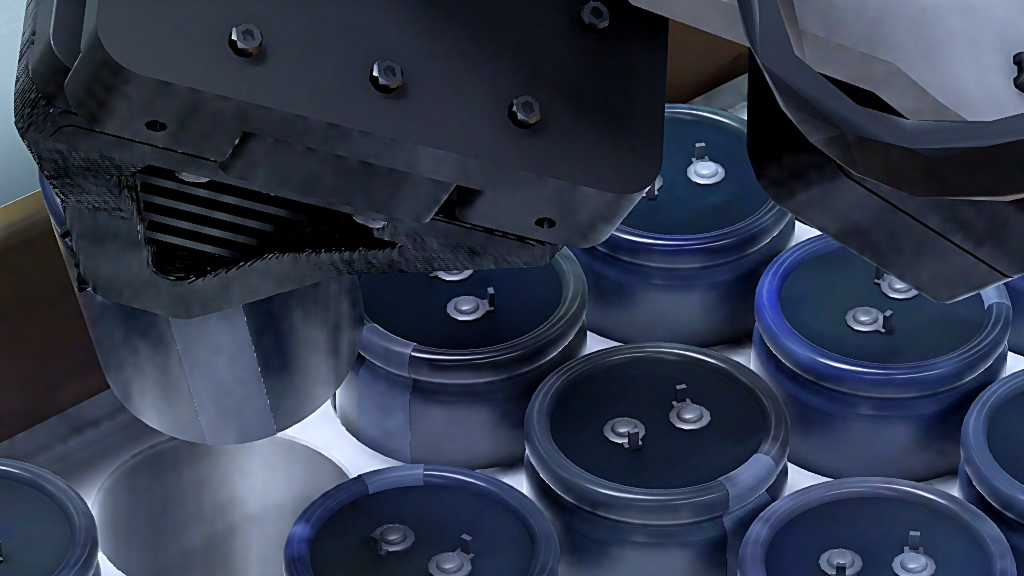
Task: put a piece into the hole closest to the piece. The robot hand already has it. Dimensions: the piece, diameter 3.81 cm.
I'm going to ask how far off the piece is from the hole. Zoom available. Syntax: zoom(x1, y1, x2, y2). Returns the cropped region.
zoom(0, 56, 520, 576)
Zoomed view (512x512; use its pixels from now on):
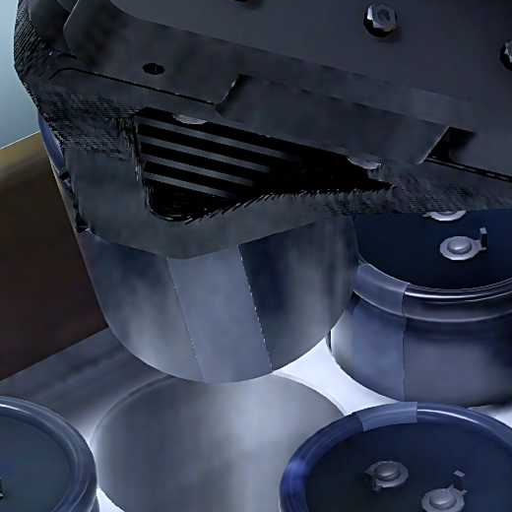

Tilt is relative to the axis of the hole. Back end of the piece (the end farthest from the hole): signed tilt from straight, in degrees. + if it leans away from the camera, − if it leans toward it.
-24°

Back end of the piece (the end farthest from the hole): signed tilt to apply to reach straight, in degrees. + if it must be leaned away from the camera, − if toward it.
24°

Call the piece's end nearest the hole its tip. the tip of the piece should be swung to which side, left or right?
left

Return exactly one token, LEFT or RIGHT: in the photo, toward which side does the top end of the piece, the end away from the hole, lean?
LEFT

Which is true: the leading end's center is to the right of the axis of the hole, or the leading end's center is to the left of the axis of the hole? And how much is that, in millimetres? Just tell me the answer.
2.0 mm right

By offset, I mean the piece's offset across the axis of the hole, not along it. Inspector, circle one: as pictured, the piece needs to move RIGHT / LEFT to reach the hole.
Left

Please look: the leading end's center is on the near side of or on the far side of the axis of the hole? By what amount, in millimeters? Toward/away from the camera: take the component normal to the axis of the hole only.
0.7 mm to the near side

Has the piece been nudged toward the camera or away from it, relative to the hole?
Toward it

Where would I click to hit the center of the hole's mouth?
(223, 448)

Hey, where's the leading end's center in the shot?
(227, 268)

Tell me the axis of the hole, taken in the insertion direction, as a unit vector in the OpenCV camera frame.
[0.00, 0.81, 0.59]

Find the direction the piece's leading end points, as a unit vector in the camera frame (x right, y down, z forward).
[0.08, 0.49, 0.87]

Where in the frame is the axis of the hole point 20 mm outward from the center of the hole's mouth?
(217, 341)

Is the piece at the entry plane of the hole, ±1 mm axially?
no

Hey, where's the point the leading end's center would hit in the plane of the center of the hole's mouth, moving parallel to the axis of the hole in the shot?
(236, 450)

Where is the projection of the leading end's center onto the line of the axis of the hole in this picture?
(213, 266)
